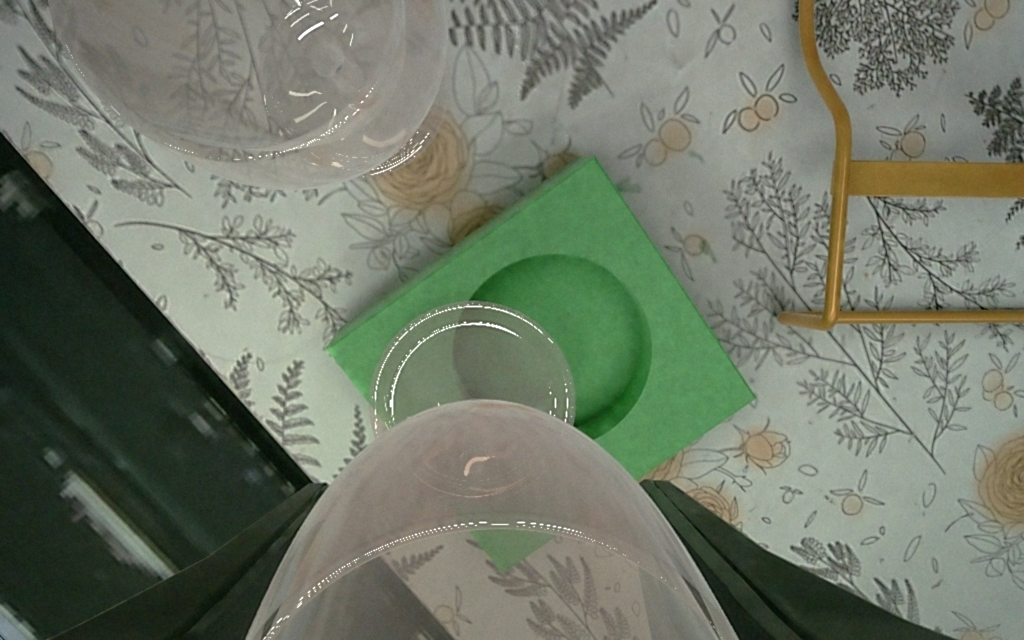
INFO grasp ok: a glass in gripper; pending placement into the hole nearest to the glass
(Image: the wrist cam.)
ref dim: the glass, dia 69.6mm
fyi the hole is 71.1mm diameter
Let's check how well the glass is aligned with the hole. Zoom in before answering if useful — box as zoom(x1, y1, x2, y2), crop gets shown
zoom(200, 60, 780, 640)
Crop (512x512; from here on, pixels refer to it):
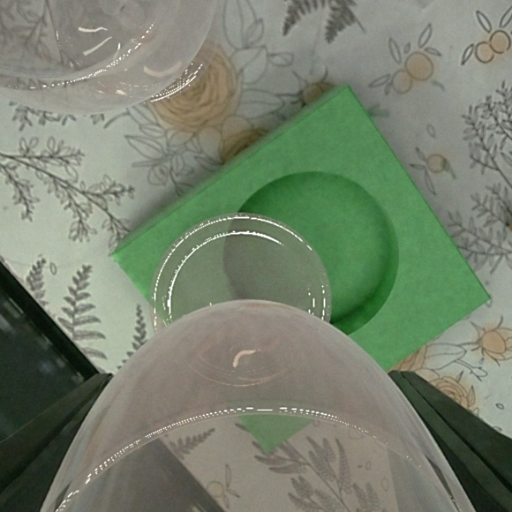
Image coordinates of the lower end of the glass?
(241, 303)
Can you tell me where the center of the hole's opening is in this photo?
(311, 259)
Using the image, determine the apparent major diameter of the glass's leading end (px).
181 px
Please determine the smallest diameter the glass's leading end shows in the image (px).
178 px
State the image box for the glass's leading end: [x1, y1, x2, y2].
[150, 213, 330, 391]
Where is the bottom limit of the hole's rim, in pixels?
(310, 344)
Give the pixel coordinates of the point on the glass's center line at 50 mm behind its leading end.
(242, 329)
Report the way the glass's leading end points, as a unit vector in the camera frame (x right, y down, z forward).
[-0.05, -0.07, 1.00]
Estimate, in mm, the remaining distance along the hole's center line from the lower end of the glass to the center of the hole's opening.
Hard to tell from nearly end-on: probably 3 to 34 mm. A look from the side would settle it.
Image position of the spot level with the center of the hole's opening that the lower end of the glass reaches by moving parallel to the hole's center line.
(240, 294)
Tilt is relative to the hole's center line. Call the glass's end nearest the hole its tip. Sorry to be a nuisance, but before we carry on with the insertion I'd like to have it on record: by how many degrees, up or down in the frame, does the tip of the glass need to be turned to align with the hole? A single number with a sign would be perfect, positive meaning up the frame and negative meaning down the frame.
+7°
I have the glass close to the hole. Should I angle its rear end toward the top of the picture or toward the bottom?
Bottom
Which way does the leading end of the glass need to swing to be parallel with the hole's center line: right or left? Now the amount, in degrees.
Left, 1°
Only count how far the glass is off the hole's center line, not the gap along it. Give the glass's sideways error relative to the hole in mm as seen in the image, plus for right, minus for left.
-28.6 mm
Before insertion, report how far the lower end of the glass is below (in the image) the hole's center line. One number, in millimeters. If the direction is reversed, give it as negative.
13.9
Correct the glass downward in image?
No
